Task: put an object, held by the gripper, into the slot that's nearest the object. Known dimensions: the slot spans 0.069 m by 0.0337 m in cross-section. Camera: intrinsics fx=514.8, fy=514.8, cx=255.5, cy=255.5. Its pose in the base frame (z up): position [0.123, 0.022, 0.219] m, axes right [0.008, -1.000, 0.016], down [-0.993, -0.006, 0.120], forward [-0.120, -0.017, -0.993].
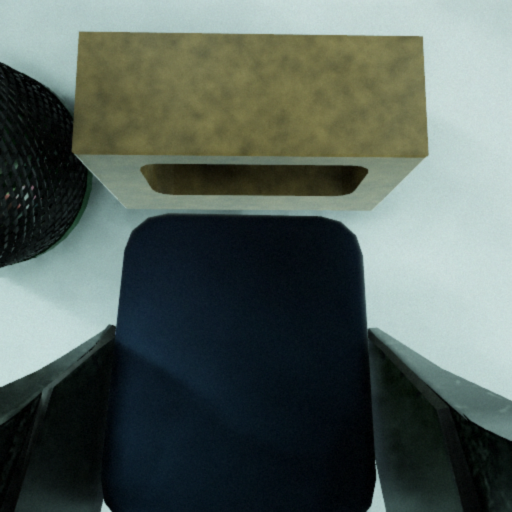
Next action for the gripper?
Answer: Swing the object's back end 11° to the far side, pivoting on its leading end. Shift the object 2.8 mm right and 8.4 mm to the far side. Then slide it straight in.
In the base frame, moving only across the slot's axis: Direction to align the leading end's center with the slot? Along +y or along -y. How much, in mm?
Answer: 2.8 mm -y
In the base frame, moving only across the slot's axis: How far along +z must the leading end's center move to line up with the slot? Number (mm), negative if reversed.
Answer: -8.1
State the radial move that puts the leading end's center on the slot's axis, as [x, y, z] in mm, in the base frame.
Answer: [-2.2, -2.8, -8.1]
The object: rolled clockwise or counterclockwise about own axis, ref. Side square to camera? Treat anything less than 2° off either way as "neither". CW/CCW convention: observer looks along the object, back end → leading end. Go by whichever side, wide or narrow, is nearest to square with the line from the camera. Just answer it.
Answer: neither
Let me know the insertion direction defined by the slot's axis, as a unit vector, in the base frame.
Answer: [0.96, 0.00, -0.27]
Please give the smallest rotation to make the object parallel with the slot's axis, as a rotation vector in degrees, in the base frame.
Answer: [0, -11, 1]
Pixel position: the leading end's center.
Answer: (244, 228)
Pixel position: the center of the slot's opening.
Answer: (254, 181)
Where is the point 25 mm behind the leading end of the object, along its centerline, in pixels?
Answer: (243, 310)
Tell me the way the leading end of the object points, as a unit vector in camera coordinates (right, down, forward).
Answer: [0.01, -0.94, 0.33]
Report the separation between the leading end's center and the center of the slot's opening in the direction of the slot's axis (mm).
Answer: 17.3
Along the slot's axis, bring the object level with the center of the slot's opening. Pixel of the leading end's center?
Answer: (245, 173)
